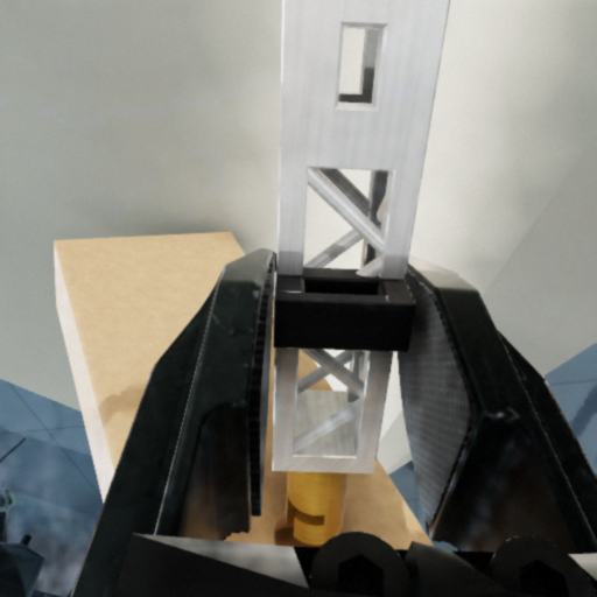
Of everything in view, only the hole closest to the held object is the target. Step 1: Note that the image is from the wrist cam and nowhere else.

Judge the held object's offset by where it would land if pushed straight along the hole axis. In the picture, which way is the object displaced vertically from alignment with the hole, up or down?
Up
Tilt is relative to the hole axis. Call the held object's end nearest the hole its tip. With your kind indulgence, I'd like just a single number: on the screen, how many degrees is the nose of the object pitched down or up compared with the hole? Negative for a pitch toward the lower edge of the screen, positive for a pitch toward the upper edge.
-11°
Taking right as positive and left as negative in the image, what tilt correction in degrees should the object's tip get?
-13°
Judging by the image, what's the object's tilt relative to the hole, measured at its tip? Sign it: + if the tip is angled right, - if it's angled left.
13°
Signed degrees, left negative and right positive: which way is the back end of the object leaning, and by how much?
-13°
